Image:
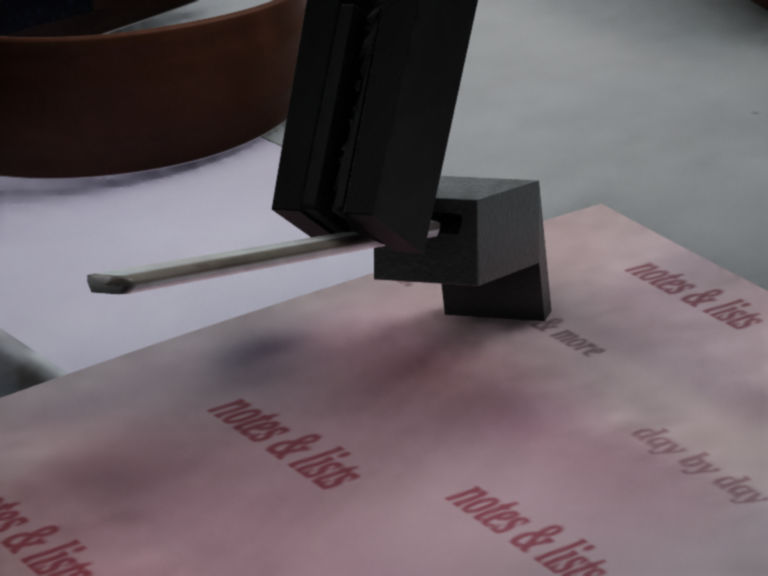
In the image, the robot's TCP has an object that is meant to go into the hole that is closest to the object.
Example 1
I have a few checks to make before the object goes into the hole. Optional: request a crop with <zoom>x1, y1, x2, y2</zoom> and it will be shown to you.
<zoom>380, 160, 480, 260</zoom>
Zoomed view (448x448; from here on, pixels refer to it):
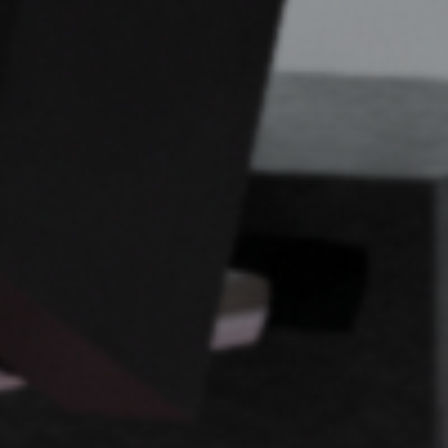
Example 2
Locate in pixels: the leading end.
(219, 302)
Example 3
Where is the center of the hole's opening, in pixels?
(282, 282)
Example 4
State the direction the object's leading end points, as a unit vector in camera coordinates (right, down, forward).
[0.42, -0.09, 0.90]
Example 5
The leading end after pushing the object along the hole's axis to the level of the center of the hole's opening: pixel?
(270, 286)
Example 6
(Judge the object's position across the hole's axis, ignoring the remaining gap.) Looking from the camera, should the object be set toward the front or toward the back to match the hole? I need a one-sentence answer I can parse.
It should be set toward the front.
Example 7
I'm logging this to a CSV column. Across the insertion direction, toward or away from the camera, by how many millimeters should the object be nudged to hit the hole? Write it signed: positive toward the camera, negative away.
0.7
